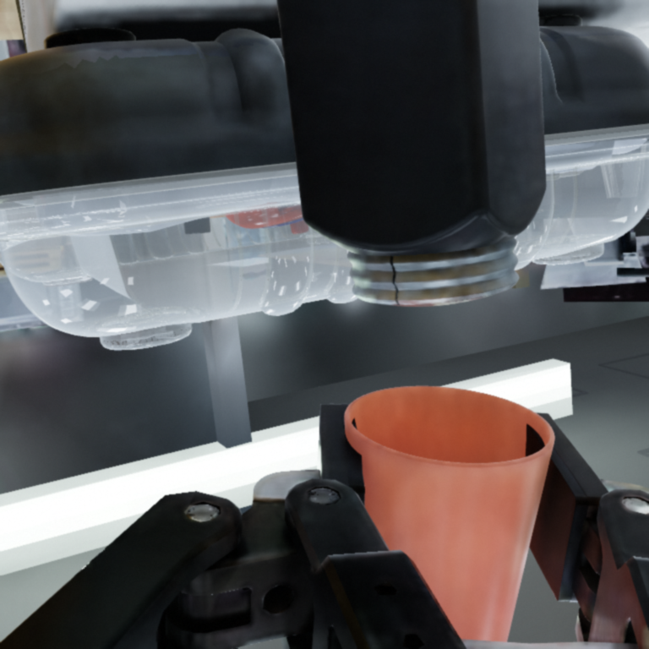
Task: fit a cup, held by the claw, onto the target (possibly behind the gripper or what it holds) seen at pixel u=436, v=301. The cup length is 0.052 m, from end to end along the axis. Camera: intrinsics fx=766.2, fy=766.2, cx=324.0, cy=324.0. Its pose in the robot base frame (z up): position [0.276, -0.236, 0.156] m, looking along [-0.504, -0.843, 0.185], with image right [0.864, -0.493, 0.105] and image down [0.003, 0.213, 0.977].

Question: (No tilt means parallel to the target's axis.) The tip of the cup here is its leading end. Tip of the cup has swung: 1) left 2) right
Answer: 2

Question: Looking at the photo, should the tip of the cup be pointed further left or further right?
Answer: It should be pointed further left.

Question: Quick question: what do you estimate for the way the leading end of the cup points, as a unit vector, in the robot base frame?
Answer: [0.15, -0.02, -0.99]

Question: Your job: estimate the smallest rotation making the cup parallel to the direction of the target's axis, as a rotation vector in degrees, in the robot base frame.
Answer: [1, 9, 0]

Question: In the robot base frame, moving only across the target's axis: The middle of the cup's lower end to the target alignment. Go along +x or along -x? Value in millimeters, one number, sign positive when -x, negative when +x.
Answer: 0

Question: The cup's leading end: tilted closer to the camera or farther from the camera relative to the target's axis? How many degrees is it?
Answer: Closer, 2 deg

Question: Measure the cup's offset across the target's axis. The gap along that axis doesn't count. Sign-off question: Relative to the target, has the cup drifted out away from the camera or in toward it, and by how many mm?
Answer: Out away from the camera, 2 mm

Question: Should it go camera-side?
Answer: Yes.

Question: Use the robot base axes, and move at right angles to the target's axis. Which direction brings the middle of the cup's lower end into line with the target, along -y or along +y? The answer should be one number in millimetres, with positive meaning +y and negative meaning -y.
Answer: 2

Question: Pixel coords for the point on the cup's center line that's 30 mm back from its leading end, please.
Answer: (436, 556)

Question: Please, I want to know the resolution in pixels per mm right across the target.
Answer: 5.4

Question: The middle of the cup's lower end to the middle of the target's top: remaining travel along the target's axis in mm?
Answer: 23 mm

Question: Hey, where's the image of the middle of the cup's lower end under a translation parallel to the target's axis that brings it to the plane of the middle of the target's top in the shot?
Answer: (438, 300)
